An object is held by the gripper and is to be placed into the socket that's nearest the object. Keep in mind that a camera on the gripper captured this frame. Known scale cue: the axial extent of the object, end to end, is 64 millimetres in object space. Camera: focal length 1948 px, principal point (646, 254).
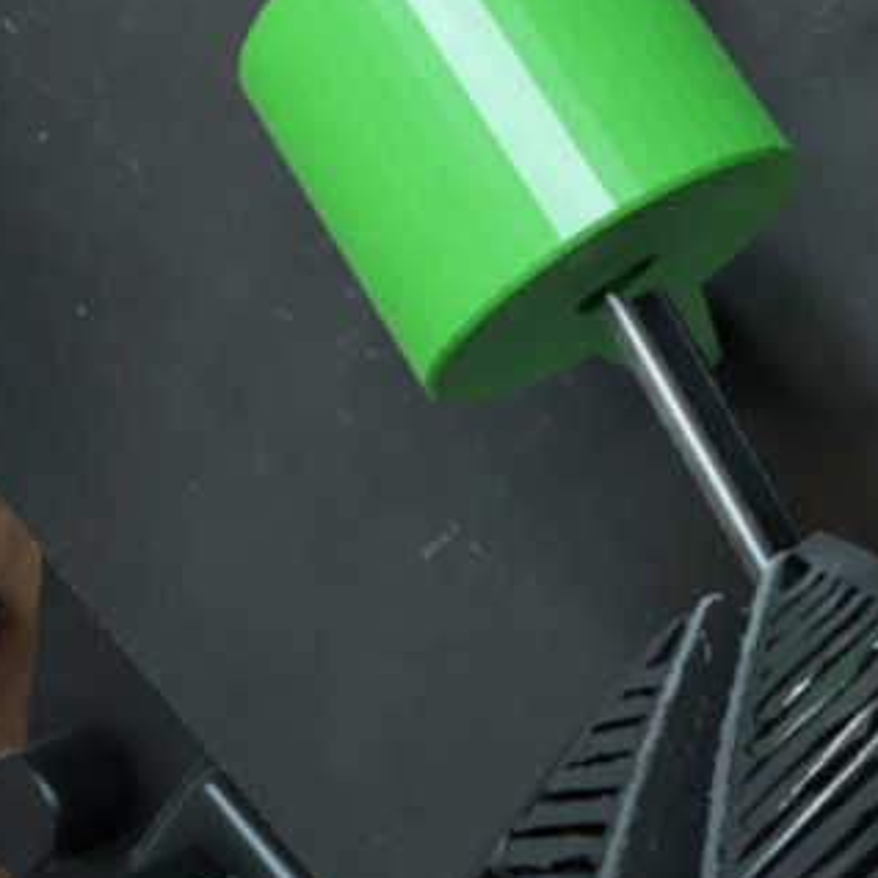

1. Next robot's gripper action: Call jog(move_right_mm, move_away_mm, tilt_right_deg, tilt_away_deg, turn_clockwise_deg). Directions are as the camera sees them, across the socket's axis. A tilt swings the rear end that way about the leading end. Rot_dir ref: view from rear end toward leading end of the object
jog(-0.3, 9.2, 3, 0, 0)
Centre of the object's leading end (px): (624, 287)
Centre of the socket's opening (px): (619, 285)
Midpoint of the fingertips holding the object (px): (798, 596)
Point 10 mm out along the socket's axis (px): (684, 386)
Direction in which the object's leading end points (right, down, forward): [-0.48, -0.84, 0.24]
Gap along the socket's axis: 2.6 mm
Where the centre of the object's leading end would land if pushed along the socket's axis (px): (606, 259)
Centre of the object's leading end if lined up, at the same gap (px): (636, 311)
